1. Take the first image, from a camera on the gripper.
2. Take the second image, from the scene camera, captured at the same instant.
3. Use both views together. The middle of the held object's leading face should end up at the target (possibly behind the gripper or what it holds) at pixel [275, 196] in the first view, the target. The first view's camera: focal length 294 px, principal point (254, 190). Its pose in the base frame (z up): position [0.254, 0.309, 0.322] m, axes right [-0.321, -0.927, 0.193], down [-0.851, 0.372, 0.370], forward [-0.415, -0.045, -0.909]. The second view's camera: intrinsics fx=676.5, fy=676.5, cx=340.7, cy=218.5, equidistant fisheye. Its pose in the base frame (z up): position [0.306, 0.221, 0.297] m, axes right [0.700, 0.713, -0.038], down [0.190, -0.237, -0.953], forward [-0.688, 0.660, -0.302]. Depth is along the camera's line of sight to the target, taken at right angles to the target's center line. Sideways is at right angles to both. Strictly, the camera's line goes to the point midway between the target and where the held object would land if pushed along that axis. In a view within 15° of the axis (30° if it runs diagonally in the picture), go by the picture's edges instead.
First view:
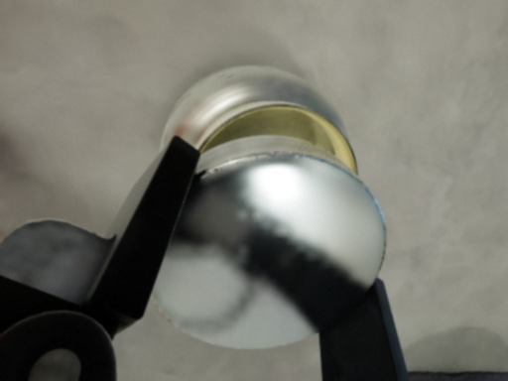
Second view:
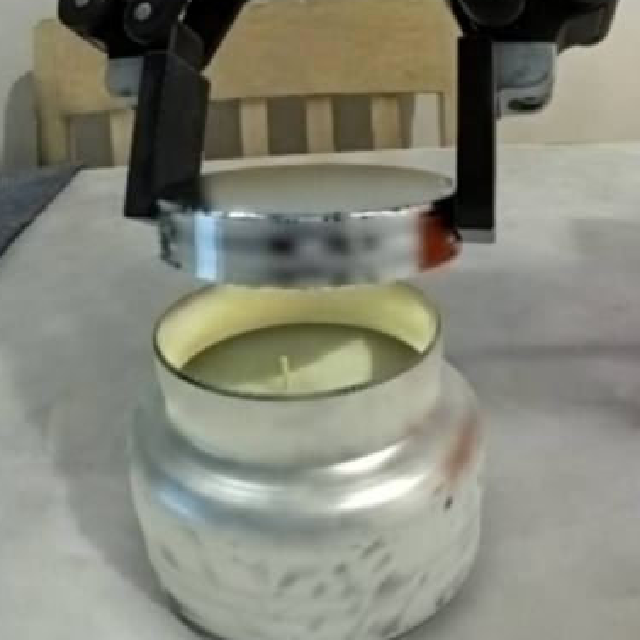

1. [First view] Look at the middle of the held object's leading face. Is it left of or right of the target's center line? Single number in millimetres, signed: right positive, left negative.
-10
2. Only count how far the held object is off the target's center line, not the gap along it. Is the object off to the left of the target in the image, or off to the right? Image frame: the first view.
It's off to the left.
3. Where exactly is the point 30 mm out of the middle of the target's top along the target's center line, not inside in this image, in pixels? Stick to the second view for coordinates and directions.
(287, 176)
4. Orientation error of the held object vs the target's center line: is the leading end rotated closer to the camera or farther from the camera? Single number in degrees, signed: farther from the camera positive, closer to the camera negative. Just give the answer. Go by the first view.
-2.3
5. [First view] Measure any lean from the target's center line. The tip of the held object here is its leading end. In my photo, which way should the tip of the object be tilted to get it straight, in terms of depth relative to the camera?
Away from the camera
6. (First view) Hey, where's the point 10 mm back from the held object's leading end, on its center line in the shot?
(268, 262)
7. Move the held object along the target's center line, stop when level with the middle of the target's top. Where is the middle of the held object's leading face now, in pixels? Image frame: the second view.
(313, 299)
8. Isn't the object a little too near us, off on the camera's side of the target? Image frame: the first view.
No
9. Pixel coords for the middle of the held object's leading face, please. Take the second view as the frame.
(310, 243)
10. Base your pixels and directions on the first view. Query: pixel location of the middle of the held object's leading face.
(262, 239)
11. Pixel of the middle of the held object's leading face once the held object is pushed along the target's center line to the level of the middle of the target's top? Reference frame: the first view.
(254, 219)
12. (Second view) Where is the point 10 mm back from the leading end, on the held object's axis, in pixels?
(309, 197)
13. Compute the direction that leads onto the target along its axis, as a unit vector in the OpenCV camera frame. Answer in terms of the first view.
[-0.19, -0.37, 0.91]
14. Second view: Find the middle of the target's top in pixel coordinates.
(296, 320)
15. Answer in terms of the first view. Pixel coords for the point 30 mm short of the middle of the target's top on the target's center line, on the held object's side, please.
(308, 245)
